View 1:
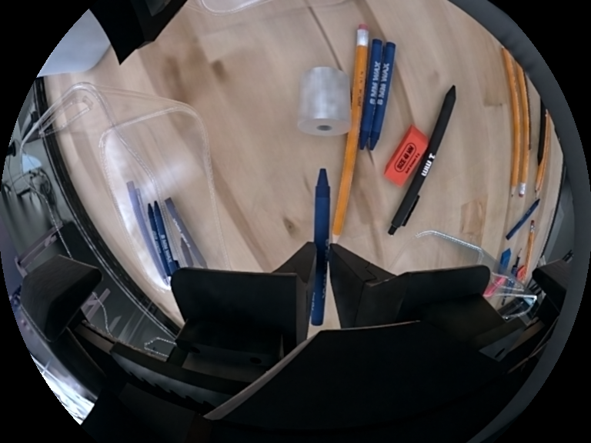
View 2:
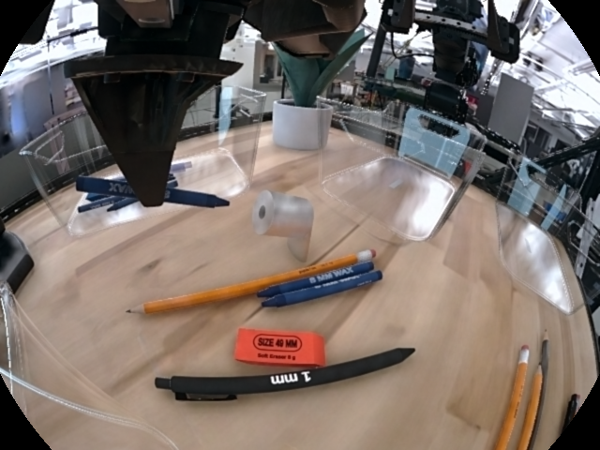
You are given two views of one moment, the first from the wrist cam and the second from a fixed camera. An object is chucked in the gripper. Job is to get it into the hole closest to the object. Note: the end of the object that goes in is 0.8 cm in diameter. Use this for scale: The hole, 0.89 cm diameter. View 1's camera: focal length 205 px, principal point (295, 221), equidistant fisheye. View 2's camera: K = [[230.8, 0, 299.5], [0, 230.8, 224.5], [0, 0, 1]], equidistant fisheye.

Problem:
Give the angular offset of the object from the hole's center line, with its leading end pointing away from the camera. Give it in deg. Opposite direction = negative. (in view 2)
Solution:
1
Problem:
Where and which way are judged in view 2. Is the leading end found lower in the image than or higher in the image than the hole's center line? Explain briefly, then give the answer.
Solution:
Leading end at (229, 203), hole at (262, 212)
Gap along the axis ≈ 22.7 mm
Pushed straight in, it lands at (262, 209)
Its miss has a component of 3.2 px up in the image
Scale that way ≈ 1.59 px/mm
Offset = 3.2 / 1.59 = 2.0 mm
So: Higher
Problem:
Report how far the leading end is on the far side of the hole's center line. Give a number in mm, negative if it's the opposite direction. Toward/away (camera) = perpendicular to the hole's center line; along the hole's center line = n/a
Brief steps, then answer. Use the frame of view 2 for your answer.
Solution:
View 2: leading end at (229, 203), hole at (262, 212)
View 1: leading end at (322, 168), hole at (324, 128)
Let g be the gap along the axis, d the offset away from view 2's camera, and s the offset downward in view 2
s ≈ -2.0 mm
In view 2 it looks 19.9 mm out along the axis: 0.89 g + 0.46 d = 19.9
In view 1 it looks -0.5 mm across the axis (right is positive): -0.92 d + 0.39 s = -0.5
Solving: g = 22.5 mm, d = -0.3 mm
So: -0.3
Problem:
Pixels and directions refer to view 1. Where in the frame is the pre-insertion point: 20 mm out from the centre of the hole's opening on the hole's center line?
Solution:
(324, 163)
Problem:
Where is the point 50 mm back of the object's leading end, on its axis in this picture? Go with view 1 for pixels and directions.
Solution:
(320, 263)
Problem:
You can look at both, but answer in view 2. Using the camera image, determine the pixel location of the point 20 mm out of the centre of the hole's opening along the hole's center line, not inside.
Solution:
(232, 207)
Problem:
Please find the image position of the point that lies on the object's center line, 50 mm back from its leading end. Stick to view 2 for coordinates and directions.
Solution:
(143, 191)
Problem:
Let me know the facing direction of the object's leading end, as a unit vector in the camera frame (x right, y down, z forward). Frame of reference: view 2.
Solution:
[0.78, 0.09, 0.62]
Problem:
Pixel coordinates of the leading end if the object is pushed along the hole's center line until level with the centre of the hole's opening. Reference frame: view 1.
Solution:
(323, 126)
